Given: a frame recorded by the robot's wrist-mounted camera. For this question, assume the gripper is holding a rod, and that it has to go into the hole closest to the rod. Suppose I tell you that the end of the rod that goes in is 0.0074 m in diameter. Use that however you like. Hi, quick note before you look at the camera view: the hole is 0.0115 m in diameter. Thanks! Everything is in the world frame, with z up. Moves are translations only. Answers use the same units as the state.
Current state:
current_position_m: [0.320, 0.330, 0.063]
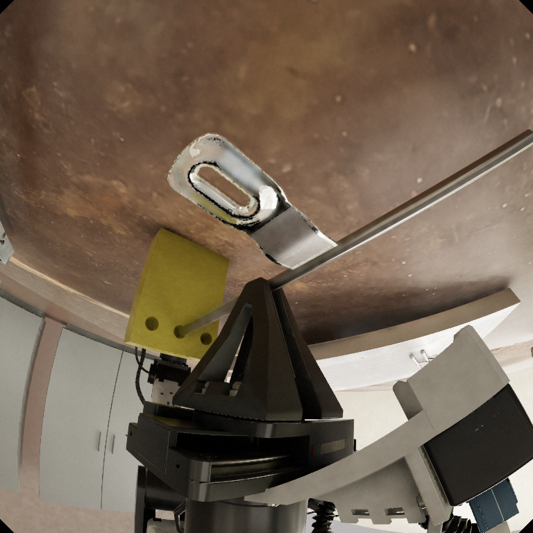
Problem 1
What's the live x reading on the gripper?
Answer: 0.320 m
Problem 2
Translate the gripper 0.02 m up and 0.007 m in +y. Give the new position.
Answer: [0.320, 0.337, 0.083]
